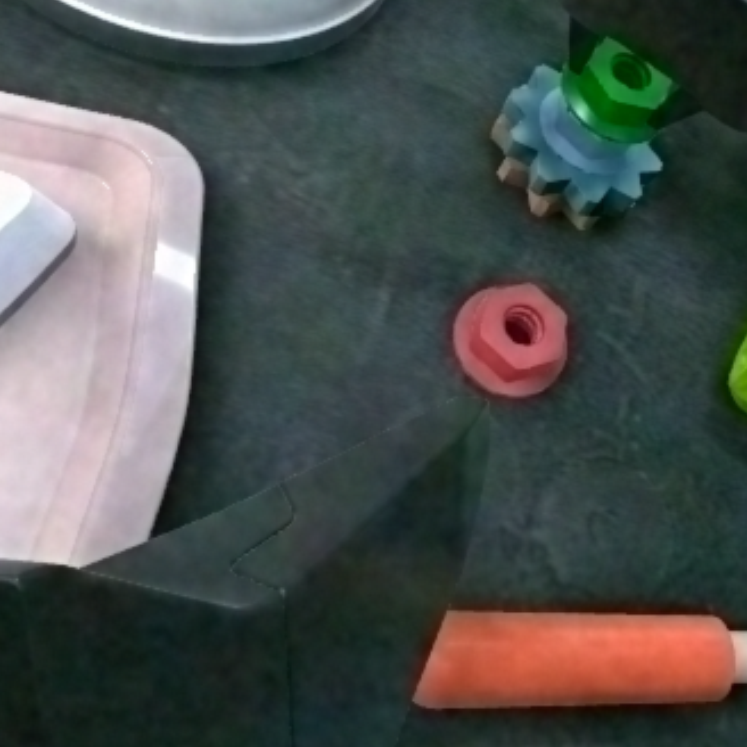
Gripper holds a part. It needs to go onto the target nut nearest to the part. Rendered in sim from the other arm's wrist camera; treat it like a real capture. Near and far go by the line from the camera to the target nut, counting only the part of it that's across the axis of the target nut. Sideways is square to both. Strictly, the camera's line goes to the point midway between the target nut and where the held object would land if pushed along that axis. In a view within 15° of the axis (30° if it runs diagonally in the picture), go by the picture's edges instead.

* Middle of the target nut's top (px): (604, 107)
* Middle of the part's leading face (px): (613, 96)
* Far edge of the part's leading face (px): (636, 64)
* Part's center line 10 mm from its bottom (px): (627, 76)
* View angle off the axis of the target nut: 46°
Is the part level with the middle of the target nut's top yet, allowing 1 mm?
No
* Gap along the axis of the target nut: 9 mm
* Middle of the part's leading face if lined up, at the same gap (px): (616, 90)
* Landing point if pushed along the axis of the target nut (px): (601, 113)
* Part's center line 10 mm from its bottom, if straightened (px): (628, 75)
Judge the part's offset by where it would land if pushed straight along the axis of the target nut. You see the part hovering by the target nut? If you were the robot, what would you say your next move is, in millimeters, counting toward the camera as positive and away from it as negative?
-3 mm
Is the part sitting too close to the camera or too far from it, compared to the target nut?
Too close
